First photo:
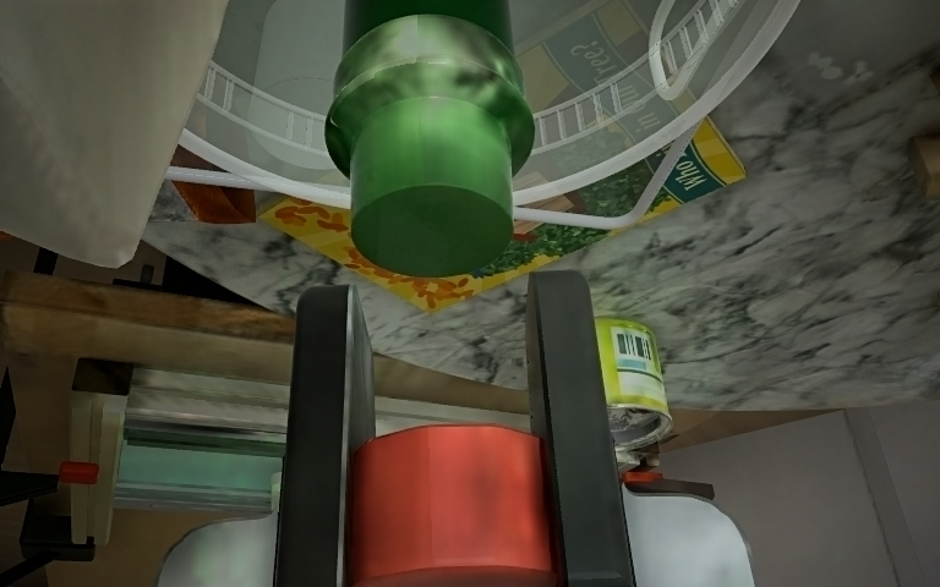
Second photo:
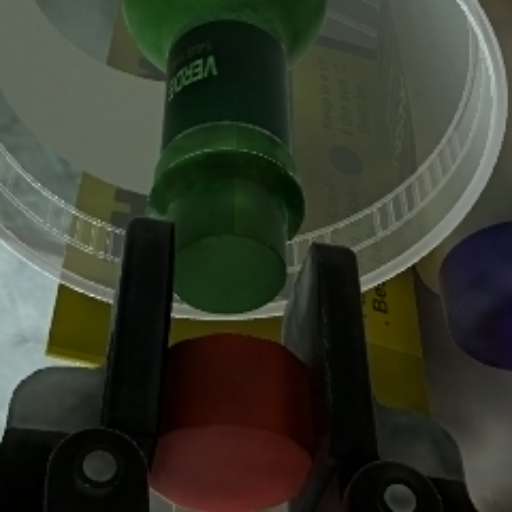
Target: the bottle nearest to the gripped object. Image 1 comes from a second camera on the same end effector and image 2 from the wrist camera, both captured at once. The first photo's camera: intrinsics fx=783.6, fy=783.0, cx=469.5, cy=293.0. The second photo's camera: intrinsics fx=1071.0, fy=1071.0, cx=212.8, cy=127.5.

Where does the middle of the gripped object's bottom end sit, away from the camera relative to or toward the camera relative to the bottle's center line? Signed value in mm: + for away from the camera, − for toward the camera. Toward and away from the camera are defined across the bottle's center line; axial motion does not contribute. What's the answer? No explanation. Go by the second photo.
-7.4
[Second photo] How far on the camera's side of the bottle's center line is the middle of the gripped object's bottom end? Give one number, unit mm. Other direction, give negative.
7.4
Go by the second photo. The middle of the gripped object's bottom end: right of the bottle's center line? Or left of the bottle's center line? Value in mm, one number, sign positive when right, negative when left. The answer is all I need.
0.3
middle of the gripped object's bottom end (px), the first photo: (452, 459)
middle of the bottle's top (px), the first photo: (433, 236)
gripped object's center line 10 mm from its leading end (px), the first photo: (455, 548)
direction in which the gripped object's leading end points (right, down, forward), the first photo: [-0.04, -0.86, 0.51]
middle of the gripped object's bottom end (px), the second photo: (227, 381)
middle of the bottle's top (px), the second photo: (226, 276)
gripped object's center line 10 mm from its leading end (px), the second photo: (227, 442)
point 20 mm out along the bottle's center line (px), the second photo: (225, 375)
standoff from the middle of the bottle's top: 26.4 mm
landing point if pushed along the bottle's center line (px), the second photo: (228, 246)
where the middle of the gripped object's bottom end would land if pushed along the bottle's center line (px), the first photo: (444, 267)
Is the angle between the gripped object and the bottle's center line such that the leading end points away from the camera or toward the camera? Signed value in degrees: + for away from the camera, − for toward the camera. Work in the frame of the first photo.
0
